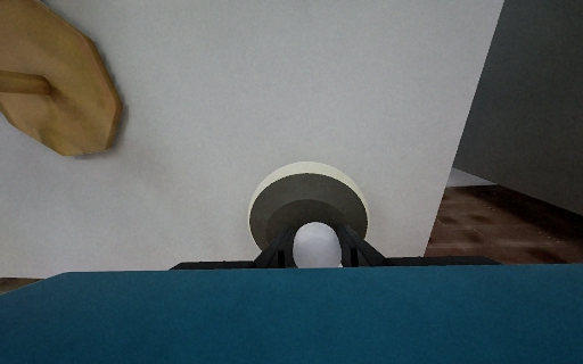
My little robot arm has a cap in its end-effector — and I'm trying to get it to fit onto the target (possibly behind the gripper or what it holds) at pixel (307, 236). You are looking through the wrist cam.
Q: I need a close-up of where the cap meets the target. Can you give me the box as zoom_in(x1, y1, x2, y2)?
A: zoom_in(240, 130, 410, 300)
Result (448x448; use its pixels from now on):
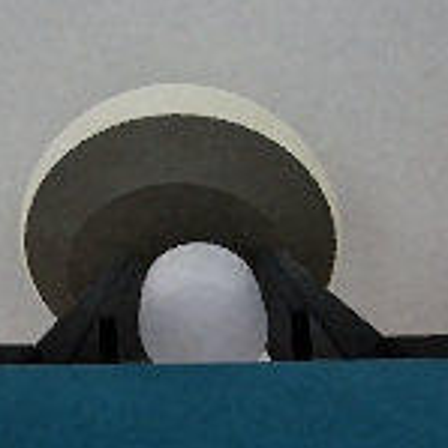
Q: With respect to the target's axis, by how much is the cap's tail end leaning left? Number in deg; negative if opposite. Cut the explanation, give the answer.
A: 1
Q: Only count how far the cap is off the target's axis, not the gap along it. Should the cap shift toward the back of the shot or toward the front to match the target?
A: Toward the back
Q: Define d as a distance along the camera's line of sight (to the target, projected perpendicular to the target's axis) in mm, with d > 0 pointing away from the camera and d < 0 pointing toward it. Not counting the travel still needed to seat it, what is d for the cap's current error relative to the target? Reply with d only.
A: -8.7
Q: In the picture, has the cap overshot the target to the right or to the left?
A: It has overshot to the right.
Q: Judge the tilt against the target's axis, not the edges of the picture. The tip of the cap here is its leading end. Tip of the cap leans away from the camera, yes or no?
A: Yes
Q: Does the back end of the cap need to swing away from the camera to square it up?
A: Yes
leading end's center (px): (199, 295)
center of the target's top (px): (176, 280)
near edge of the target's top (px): (170, 180)
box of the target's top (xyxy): [64, 180, 293, 363]
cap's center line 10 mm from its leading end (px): (201, 316)
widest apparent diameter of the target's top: 229 px
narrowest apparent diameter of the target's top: 182 px
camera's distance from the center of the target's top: 14.8 cm
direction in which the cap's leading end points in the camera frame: [0.10, -0.18, 0.98]
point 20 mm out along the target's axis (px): (177, 330)
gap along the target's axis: 16.5 mm
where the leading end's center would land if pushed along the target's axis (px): (196, 257)
